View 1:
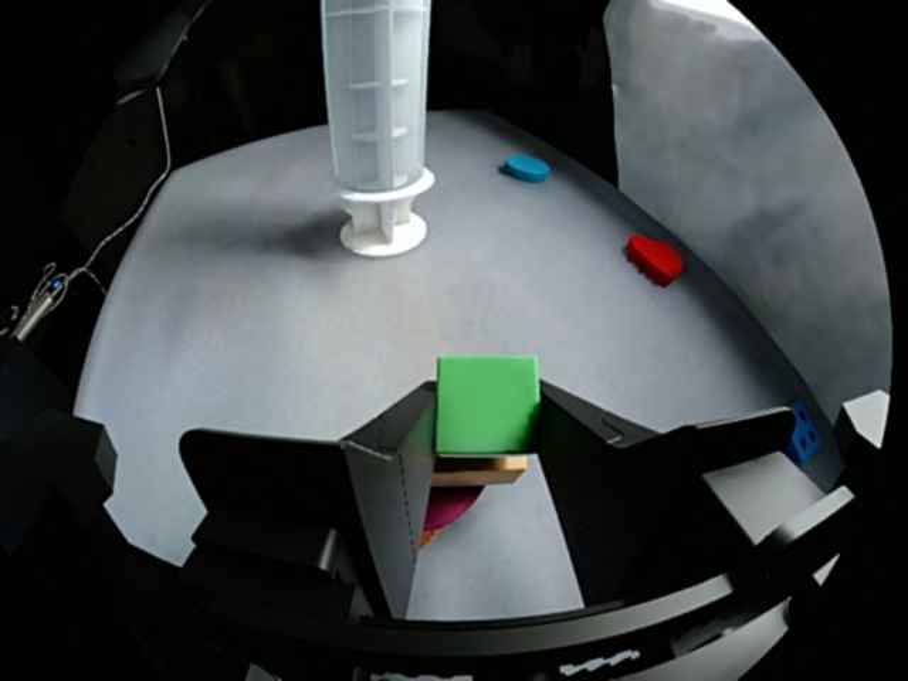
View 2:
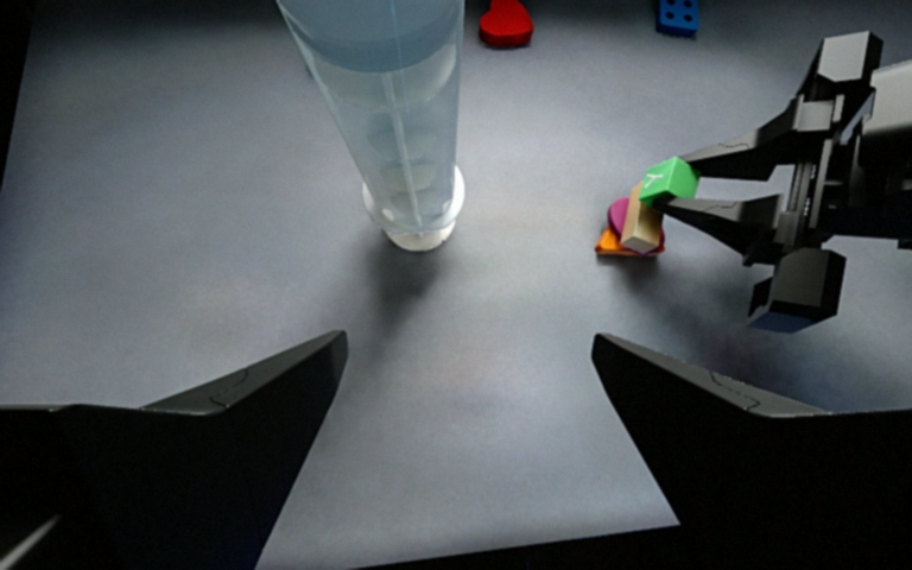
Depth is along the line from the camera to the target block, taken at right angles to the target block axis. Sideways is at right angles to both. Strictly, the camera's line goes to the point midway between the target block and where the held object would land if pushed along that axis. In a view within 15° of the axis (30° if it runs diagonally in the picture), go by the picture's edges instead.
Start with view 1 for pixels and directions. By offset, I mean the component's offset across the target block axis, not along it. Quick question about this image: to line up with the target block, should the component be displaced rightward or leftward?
It should be displaced leftward.

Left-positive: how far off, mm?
-10.1 mm

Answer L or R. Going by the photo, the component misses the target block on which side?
R

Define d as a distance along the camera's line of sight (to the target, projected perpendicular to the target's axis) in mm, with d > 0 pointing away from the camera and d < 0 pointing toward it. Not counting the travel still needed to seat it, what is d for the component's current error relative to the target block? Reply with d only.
9.1

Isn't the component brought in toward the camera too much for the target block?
No

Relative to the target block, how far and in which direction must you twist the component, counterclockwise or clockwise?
Twist it 2° counterclockwise.

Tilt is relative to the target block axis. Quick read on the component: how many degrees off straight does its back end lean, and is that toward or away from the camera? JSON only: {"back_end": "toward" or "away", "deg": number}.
{"back_end": "toward", "deg": 18}

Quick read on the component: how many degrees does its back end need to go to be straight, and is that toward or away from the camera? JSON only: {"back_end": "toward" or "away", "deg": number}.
{"back_end": "away", "deg": 18}
